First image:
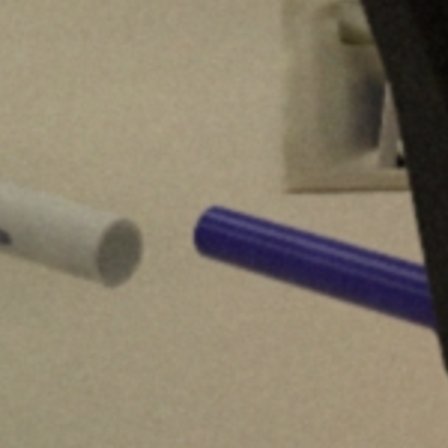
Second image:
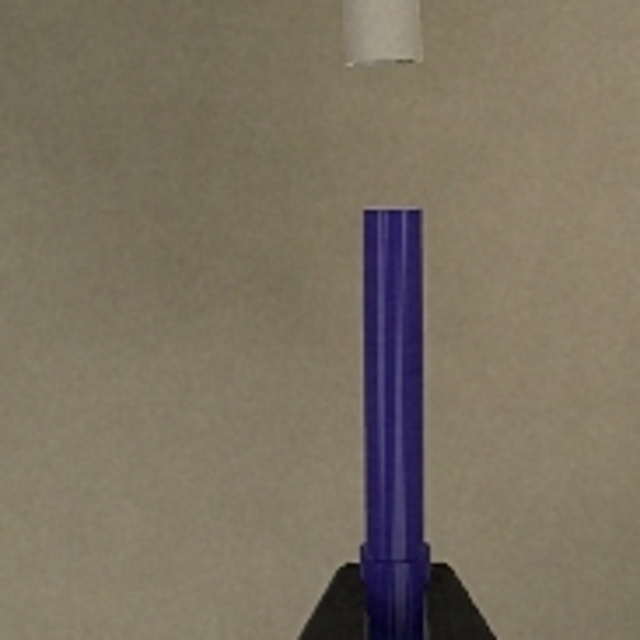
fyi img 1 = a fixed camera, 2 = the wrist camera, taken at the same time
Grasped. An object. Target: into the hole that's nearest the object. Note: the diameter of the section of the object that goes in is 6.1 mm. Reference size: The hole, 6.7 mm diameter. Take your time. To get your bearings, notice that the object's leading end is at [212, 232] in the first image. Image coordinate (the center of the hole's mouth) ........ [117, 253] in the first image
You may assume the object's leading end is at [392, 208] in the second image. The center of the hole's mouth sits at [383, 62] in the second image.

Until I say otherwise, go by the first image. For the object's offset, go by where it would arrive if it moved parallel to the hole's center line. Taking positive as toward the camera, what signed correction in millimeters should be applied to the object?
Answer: -2.8 mm
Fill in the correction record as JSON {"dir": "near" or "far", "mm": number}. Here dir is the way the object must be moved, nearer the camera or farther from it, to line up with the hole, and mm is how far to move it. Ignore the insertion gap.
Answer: {"dir": "far", "mm": 2.8}
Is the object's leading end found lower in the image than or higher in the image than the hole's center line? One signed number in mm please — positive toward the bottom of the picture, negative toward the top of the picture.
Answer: -5.5
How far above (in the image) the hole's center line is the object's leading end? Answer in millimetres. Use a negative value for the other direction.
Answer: 5.5
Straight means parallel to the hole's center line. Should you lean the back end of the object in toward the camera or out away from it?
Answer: away
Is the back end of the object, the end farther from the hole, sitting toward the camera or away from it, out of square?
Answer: Toward the camera
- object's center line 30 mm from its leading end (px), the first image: [409, 291]
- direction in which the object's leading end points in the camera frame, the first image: [-0.73, -0.23, 0.64]
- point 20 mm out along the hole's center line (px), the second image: [392, 249]
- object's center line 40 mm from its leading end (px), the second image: [395, 577]
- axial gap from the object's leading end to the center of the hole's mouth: 15.1 mm
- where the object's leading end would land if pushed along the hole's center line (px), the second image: [385, 57]
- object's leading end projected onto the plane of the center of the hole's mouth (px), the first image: [116, 202]
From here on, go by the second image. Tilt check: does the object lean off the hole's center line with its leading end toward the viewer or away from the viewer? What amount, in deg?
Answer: away, 1°
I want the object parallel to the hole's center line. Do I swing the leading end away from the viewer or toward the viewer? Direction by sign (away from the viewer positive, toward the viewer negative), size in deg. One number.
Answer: -1
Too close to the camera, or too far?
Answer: Too close.
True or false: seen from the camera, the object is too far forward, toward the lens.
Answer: True
